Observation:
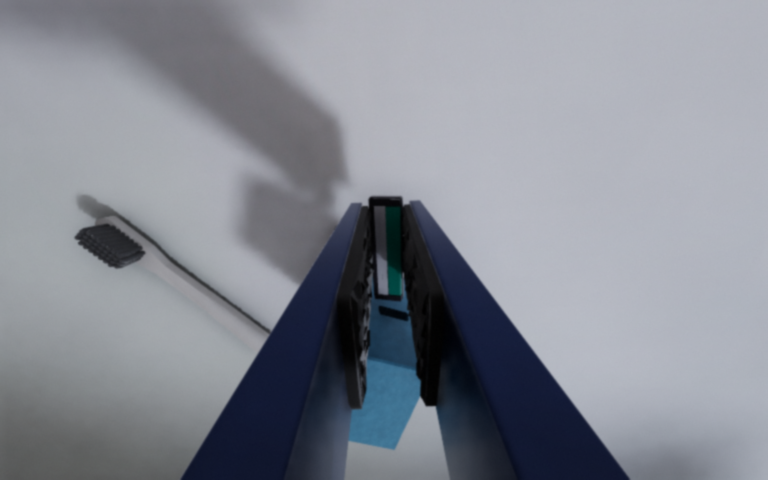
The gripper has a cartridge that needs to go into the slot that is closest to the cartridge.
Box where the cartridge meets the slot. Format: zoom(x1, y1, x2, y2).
zoom(270, 190, 460, 380)
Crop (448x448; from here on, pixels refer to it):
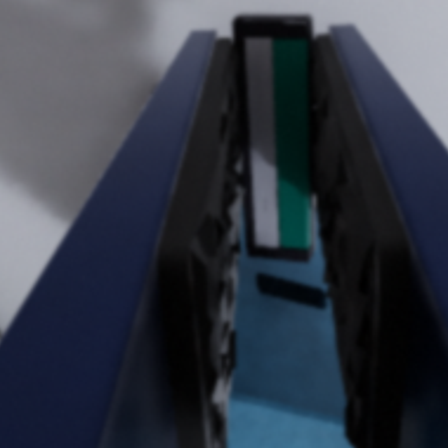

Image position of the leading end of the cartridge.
[280, 253]

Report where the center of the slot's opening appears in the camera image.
[291, 290]

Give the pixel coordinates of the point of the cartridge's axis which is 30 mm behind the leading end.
[273, 74]

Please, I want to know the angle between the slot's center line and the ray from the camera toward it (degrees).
59°

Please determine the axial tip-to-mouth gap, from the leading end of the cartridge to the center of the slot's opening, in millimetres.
7 mm

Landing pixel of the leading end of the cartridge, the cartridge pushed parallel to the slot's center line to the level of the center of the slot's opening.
[267, 286]

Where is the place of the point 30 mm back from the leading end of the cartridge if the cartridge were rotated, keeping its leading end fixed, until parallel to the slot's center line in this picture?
[345, 80]

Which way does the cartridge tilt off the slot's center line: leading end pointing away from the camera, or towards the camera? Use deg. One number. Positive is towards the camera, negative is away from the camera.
-9

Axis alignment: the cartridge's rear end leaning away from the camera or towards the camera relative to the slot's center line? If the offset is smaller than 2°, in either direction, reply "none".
towards

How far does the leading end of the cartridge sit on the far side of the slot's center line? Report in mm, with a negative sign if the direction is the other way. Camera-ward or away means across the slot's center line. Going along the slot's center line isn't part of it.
-2

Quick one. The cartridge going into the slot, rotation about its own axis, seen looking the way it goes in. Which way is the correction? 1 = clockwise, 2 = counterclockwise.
2

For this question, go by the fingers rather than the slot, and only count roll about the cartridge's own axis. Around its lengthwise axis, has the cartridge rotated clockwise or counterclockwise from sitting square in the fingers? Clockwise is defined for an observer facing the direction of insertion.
clockwise
